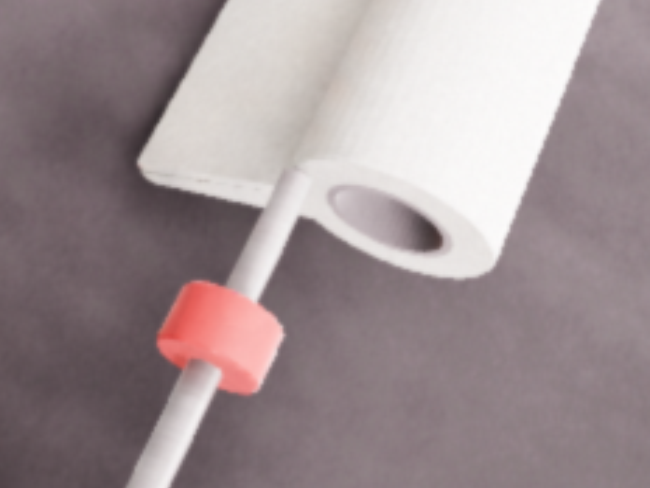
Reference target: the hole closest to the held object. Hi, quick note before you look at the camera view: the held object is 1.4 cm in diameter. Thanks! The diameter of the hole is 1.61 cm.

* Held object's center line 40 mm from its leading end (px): (165, 449)

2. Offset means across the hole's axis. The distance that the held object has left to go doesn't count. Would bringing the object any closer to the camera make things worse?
Yes

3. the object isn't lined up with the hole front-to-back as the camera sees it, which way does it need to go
back, away from the camera

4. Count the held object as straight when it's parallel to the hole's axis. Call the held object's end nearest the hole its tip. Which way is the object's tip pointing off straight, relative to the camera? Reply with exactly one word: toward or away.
away

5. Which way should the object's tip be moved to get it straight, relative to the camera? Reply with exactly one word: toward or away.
toward
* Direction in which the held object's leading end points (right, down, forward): [0.41, -0.79, 0.46]
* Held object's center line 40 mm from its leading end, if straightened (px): (163, 451)
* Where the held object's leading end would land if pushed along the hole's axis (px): (307, 158)

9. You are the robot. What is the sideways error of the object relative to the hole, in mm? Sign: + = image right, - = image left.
-13.6 mm

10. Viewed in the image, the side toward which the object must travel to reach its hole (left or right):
Right
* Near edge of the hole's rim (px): (400, 202)
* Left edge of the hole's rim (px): (335, 196)
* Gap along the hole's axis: 2.4 mm
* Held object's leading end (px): (300, 173)
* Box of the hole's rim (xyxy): [335, 189, 443, 251]
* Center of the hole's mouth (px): (388, 221)
